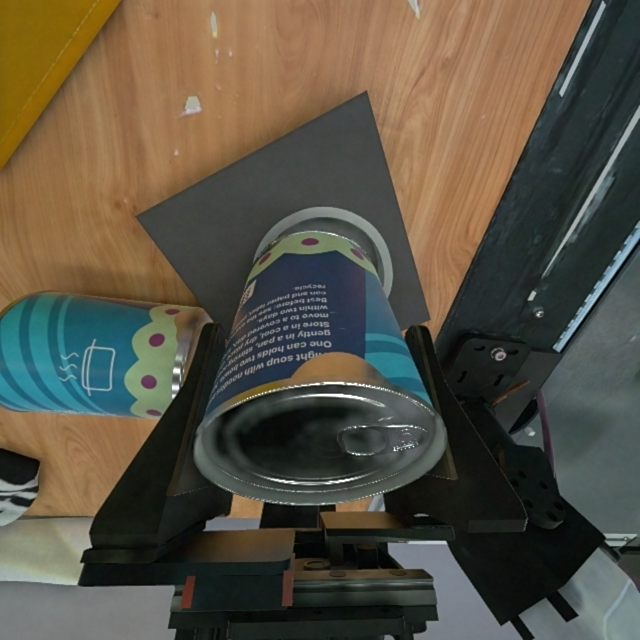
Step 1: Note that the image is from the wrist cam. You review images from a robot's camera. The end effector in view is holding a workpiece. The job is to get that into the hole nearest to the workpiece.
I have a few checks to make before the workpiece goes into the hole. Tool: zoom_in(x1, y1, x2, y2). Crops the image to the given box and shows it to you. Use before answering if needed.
zoom_in(110, 170, 490, 550)
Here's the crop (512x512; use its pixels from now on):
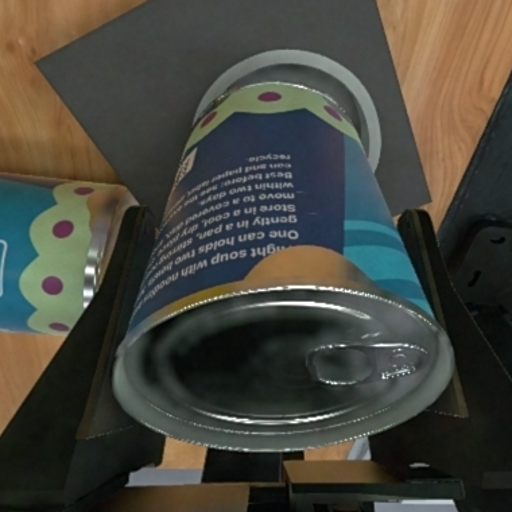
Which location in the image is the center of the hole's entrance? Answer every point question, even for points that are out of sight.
[287, 151]
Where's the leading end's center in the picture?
[274, 161]
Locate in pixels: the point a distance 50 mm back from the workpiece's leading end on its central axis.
[277, 230]
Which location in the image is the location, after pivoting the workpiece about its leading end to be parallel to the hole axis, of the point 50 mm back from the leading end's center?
[278, 212]
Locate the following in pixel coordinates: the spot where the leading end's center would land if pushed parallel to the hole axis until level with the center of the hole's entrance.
[273, 155]
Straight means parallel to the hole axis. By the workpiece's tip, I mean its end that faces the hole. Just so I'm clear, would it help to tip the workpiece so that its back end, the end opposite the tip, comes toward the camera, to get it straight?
Yes
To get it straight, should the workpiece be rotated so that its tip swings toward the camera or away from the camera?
Away from the camera
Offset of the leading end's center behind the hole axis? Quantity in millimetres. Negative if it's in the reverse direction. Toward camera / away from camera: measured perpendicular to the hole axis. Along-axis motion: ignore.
+1
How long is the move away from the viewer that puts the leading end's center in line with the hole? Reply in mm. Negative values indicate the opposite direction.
-1
